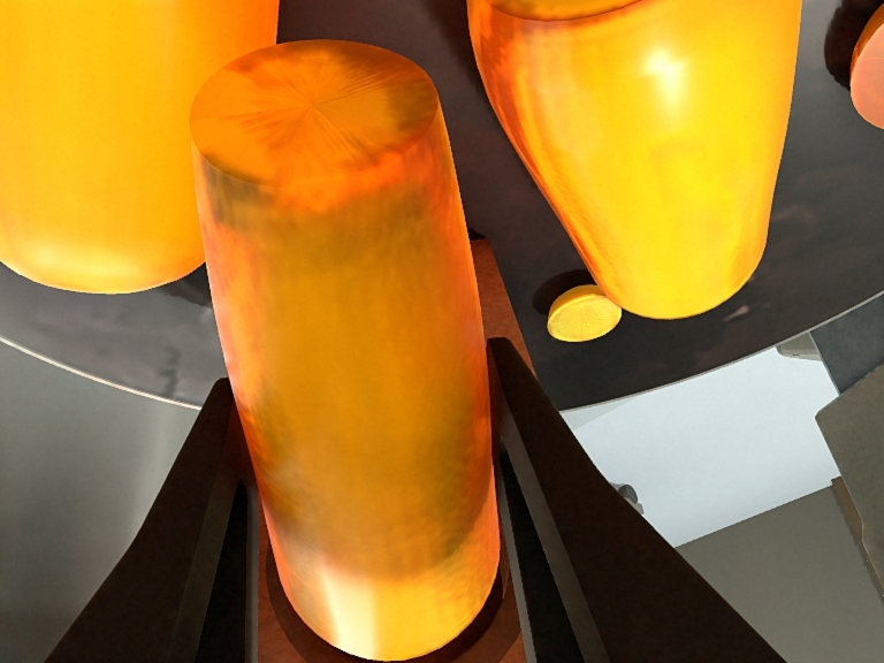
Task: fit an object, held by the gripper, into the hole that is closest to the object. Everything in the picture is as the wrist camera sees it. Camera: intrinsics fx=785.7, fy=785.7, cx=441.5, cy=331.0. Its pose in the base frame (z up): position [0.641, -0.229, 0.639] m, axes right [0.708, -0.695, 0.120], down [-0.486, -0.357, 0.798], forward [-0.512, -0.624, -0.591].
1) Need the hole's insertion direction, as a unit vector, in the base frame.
[-0.70, -0.71, 0.00]
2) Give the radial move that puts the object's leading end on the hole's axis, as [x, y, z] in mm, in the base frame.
[1.7, -1.7, -0.2]
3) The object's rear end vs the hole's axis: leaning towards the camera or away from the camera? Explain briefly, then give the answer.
If it were straight, the object would be seen about 22° from end-on
It's seen about 24° from end-on
Its rear end leans 24 - 22 = 2° away from the camera, so its leading end points towards the camera
Answer: away
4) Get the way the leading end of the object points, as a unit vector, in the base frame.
[-0.69, -0.72, 0.03]
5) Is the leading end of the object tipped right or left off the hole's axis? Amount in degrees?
0°
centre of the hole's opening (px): [401, 558]
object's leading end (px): [388, 544]
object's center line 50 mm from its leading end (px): [366, 410]
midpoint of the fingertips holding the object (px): [366, 377]
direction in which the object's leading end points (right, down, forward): [0.01, 0.62, 0.78]
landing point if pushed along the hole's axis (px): [390, 560]
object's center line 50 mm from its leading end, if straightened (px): [370, 420]
